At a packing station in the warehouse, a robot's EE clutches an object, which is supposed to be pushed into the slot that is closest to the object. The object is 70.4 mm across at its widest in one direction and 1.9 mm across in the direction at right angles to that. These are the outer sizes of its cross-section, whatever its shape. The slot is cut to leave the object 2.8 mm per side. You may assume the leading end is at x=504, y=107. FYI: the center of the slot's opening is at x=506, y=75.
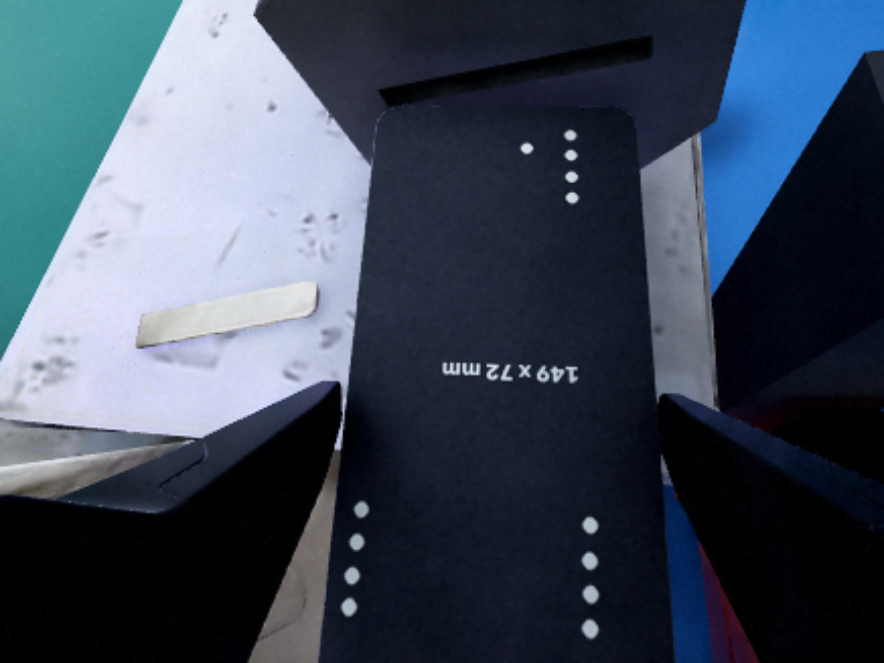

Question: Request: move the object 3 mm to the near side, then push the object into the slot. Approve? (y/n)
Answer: No. Tilt the object's tail end 7° to the near side, pivoting on its leading end. Twist it 14° counterclockwise, as seen from its tail end. Then make that move, and push it straight in.
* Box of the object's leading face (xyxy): [387, 104, 625, 109]
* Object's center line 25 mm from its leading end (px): x=503, y=189
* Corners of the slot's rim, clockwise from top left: x=377, y=89, x=653, y=35, x=652, y=58, x=388, y=107
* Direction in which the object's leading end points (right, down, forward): [0.04, -0.96, 0.29]
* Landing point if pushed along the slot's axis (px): x=505, y=82
